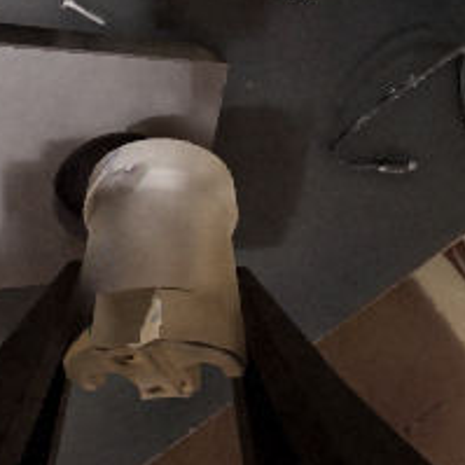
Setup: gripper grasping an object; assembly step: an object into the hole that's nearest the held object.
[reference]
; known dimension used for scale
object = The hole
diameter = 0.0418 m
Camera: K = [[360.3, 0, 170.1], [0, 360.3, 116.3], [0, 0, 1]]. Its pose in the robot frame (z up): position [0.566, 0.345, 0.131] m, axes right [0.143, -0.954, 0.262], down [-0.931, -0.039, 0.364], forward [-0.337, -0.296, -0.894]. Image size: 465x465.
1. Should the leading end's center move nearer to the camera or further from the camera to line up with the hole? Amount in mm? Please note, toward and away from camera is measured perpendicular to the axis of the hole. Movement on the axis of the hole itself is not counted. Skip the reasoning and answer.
4 mm further

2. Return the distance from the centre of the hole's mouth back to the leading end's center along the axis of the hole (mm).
13

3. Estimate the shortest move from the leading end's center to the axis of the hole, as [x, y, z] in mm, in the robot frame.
[-8.7, 9.3, 0.0]

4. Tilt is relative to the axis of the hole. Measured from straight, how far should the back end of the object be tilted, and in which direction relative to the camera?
13°, toward the camera

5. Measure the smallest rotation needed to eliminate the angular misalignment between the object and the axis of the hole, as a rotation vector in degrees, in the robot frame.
[12, 18, 0]

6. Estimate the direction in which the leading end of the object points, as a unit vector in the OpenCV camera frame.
[0.00, -0.62, 0.78]

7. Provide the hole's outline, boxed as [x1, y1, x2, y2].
[51, 131, 181, 245]

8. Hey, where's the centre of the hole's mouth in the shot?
x=119, y=192

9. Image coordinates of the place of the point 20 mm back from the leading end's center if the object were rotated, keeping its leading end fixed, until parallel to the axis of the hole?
x=181, y=236

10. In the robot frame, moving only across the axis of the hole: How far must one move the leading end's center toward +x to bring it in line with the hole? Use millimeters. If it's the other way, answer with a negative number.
-9

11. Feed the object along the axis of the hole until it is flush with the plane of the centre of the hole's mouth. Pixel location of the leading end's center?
x=151, y=168

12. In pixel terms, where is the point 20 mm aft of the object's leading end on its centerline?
x=159, y=255

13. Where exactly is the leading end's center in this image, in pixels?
x=161, y=190

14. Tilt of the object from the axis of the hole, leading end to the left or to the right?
Right
